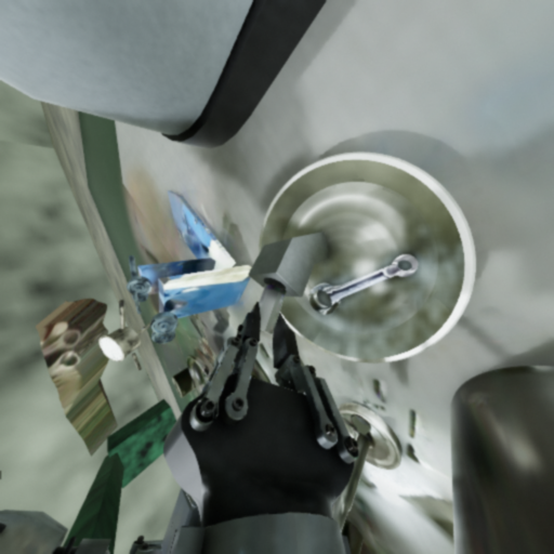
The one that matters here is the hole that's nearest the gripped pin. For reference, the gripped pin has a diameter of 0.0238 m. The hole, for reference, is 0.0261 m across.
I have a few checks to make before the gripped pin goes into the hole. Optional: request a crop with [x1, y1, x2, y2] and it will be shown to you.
[240, 250, 350, 360]
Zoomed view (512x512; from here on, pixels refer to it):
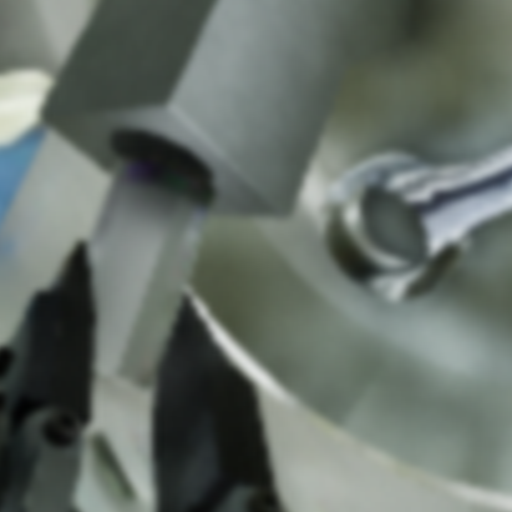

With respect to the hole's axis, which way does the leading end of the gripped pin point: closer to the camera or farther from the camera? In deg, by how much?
closer, 4 degrees

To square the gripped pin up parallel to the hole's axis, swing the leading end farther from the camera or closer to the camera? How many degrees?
farther, 4 degrees

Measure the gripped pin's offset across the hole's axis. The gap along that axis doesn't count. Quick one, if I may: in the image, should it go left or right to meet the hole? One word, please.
left

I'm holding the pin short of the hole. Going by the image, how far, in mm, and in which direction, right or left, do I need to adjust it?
3.3 mm, left

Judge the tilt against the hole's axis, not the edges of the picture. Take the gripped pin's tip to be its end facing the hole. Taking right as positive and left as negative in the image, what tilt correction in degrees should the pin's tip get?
4°

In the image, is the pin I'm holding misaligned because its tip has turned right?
No

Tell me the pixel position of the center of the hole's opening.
[160, 159]

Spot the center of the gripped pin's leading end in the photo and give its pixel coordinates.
[168, 175]

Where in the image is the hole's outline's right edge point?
[212, 183]

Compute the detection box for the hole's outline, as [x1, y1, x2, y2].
[109, 128, 213, 189]

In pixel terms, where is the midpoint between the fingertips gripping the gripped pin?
[123, 269]

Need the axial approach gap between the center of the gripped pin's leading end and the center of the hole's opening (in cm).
0.29 cm

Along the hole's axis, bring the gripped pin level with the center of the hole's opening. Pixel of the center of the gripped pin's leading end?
[173, 165]

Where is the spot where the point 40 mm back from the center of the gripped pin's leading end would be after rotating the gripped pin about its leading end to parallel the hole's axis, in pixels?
[95, 336]
